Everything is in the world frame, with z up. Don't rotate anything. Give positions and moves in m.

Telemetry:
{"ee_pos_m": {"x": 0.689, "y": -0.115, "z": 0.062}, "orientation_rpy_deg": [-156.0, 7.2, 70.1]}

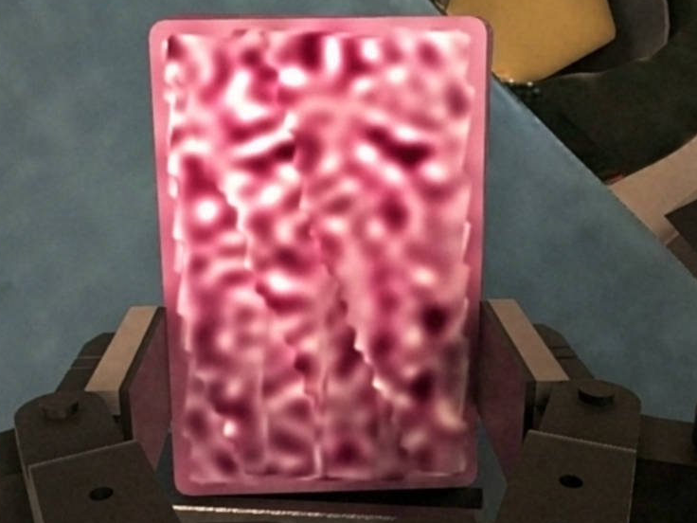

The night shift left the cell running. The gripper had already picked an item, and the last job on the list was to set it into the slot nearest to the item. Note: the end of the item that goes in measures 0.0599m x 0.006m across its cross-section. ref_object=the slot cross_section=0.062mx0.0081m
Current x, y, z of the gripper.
{"x": 0.689, "y": -0.115, "z": 0.062}

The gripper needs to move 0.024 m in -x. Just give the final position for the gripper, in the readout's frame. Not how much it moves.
{"x": 0.665, "y": -0.115, "z": 0.062}
